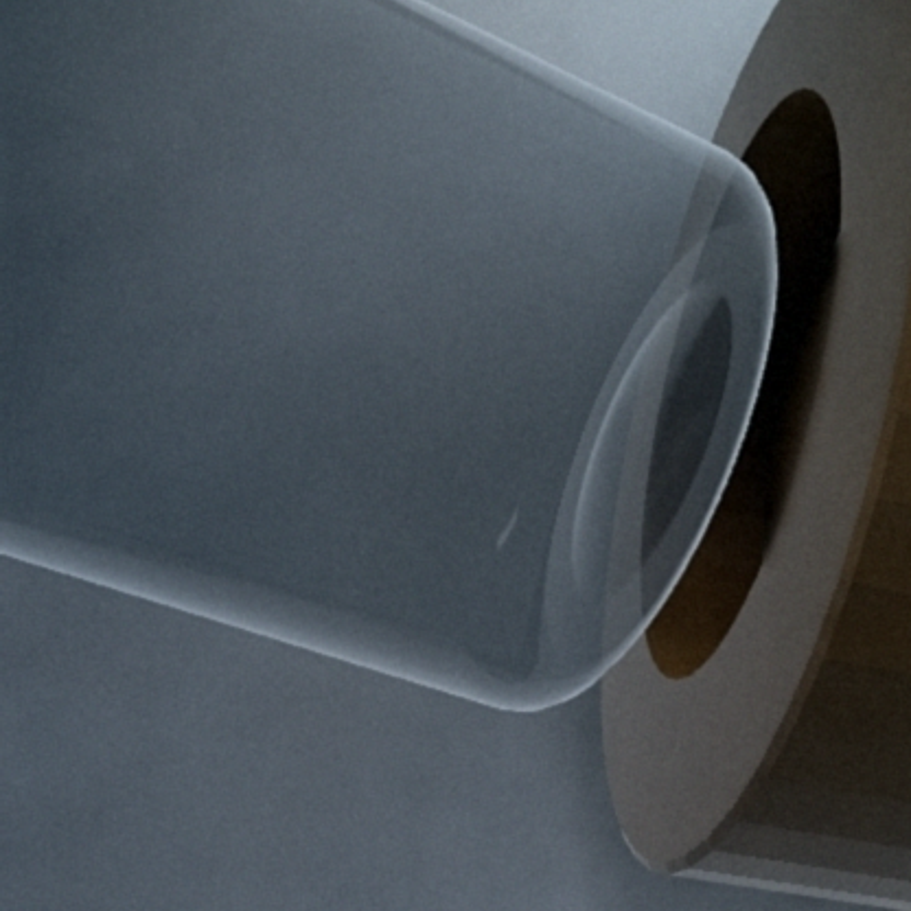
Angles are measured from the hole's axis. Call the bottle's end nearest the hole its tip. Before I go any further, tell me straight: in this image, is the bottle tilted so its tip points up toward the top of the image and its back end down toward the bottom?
No

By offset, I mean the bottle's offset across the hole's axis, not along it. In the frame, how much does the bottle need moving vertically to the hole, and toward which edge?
8.0 mm, toward the top edge

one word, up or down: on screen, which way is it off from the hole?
down

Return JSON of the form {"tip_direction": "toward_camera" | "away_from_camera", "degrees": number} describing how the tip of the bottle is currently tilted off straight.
{"tip_direction": "away_from_camera", "degrees": 7}

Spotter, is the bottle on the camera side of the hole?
No
